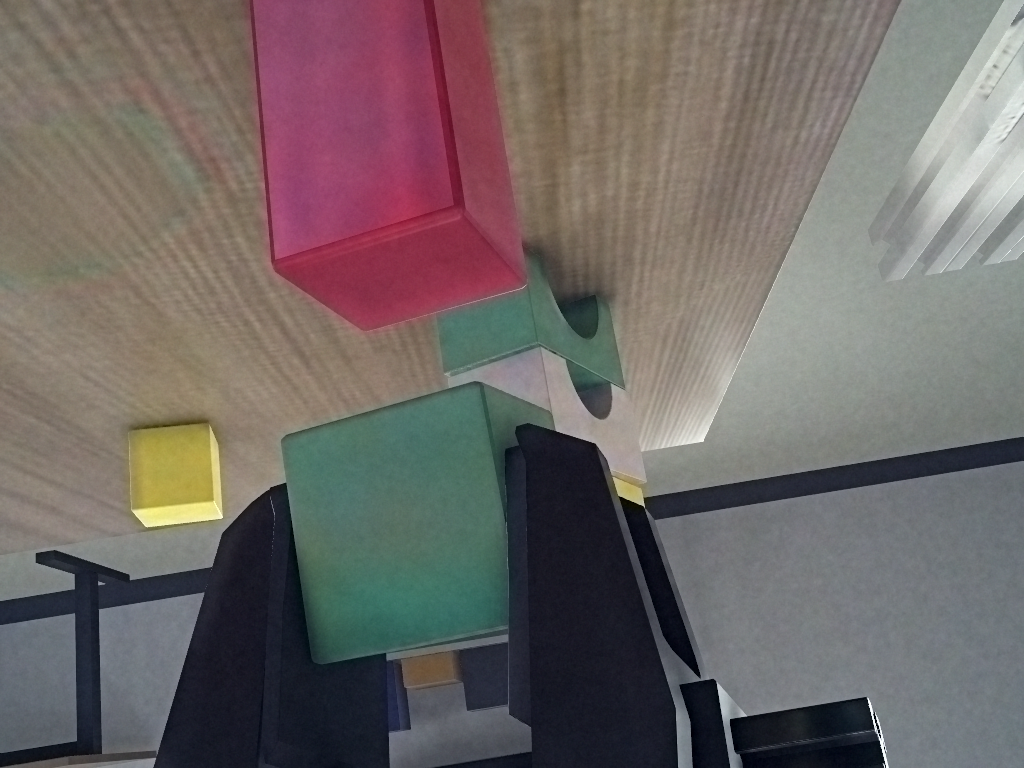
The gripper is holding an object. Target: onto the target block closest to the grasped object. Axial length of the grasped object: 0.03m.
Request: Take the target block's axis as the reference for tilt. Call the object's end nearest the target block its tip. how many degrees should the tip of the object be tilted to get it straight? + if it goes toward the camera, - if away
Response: -4.7°
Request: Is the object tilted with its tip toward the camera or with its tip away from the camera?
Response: It's tilted 4.7° with its tip toward the camera.
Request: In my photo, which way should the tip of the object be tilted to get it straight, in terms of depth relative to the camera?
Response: Away from the camera
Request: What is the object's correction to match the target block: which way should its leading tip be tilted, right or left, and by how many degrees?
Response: Right, 2.6 degrees
